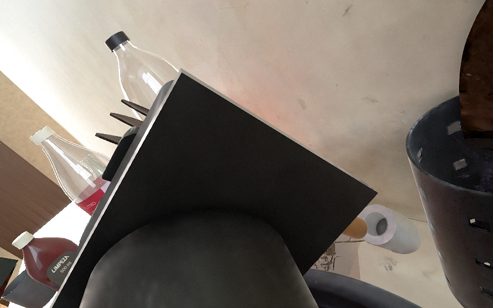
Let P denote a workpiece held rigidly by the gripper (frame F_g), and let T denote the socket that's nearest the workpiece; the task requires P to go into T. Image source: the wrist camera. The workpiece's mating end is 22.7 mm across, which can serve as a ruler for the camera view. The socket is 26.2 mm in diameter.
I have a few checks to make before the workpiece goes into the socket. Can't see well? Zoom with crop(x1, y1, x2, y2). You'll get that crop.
crop(320, 180, 420, 280)
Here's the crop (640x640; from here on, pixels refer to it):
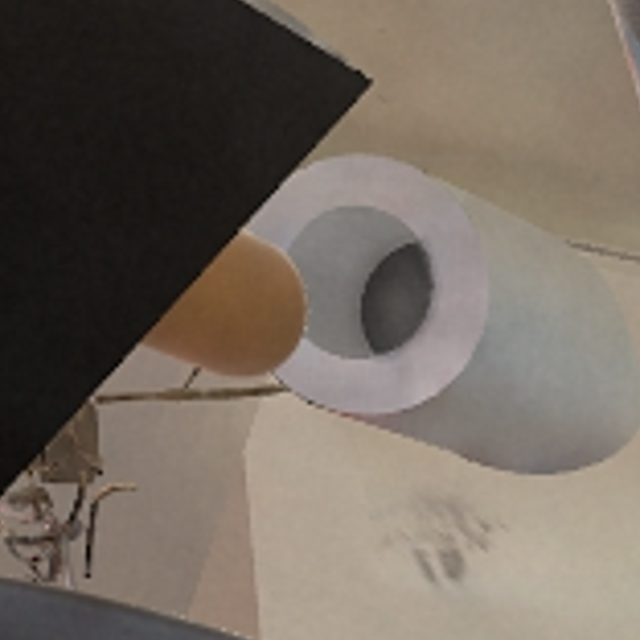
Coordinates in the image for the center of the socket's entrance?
(354, 281)
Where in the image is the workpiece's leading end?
(250, 312)
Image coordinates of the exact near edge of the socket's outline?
(430, 309)
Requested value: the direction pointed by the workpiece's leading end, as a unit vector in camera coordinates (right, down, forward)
[0.80, 0.40, 0.45]
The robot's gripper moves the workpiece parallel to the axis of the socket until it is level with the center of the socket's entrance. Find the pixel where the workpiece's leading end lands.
(362, 353)
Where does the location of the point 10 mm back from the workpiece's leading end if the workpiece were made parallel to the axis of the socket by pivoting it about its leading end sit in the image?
(214, 298)
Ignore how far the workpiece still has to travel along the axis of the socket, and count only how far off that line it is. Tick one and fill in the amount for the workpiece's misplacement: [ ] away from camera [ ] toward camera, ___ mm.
Toward camera, 4.9 mm
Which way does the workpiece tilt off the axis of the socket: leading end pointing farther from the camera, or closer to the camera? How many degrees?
Closer, 2 deg
